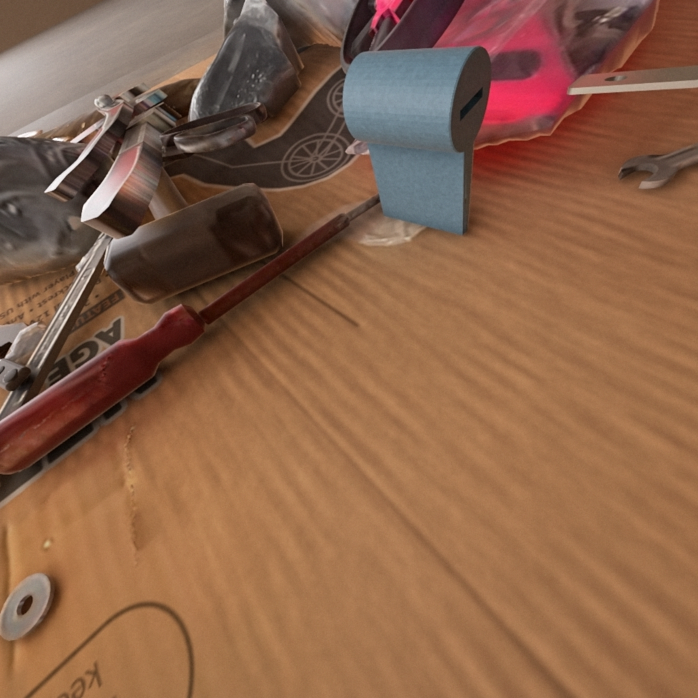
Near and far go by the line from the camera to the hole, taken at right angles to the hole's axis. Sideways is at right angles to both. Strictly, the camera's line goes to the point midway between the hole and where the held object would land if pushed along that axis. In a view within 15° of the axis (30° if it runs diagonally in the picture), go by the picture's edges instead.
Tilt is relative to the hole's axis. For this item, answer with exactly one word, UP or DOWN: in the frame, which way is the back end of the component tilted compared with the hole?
UP
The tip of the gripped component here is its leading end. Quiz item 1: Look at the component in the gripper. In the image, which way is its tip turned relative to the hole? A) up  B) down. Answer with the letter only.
B
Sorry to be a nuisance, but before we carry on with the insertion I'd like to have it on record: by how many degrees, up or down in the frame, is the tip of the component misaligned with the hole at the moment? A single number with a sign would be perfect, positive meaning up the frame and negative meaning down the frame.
-4°
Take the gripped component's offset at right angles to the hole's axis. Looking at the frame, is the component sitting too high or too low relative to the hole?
Too high
